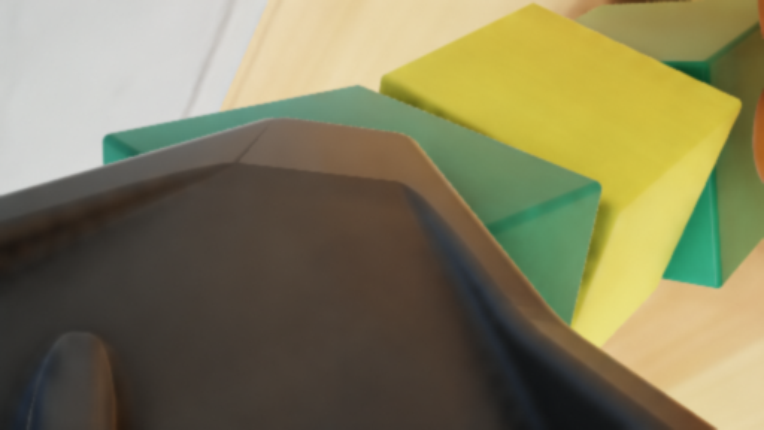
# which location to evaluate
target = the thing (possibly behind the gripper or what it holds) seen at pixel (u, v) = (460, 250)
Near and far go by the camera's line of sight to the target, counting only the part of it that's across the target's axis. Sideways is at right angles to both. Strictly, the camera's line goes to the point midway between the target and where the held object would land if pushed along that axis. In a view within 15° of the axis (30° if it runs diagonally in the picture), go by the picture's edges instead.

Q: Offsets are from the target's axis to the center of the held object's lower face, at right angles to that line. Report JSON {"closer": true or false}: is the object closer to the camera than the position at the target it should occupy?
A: {"closer": true}
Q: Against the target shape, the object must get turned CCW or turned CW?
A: CW
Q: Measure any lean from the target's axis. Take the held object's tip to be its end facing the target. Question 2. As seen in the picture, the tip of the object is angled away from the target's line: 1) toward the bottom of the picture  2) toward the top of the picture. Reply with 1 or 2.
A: 1
